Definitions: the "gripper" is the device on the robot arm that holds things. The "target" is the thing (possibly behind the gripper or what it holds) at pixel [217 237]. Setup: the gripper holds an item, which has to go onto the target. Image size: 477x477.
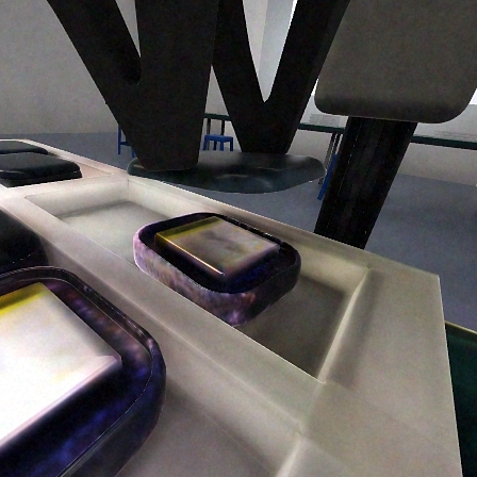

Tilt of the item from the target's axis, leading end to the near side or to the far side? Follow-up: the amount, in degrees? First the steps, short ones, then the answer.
If it were straight, the item would be seen about 78° from end-on
It's seen about 82° from end-on
Its rear end leans 82 - 78 = 4° to the far side, so its leading end points to the near side
Answer: near side, 4°
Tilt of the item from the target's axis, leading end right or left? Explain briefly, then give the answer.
Leading end at x=224, y=172
10 mm back along its center line: x=224, y=130
If it were straight, that would be at x=228, y=131
The difference has a component of 3.5 px left
At about 4.03 px/mm, that's 3.5 / 4.03 = 0.9 mm
Its rear end leans asin(0.9 / 10) = 5° that way, so its leading end points right
Answer: right
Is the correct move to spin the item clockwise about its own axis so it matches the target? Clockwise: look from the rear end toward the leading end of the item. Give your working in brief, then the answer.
Across its leading end, its midline runs from x=168, y=165 to x=307, y=182
Matched to the target, that would run from x=171, y=165 to x=305, y=183
So it's rolled about 3° counterclockwise
Answer: yes
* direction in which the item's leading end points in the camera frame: [0.00, 0.90, 0.44]
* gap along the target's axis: 19.4 mm
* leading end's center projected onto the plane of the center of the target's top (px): x=218, y=237
